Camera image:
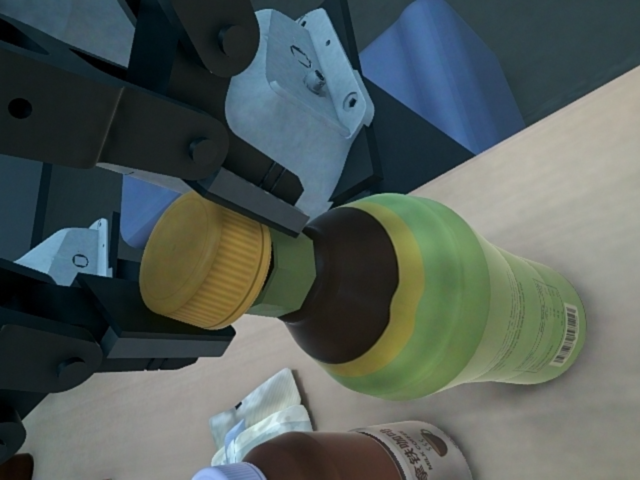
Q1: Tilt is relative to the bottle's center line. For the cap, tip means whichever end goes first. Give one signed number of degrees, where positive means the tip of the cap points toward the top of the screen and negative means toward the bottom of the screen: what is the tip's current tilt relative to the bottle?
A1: -8

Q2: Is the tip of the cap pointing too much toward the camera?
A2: No

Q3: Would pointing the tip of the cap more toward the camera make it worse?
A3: No

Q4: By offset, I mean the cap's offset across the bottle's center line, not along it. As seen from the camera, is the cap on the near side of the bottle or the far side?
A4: near

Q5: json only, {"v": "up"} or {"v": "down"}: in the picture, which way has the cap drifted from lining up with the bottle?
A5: {"v": "down"}

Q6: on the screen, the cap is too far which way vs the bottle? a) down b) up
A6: a
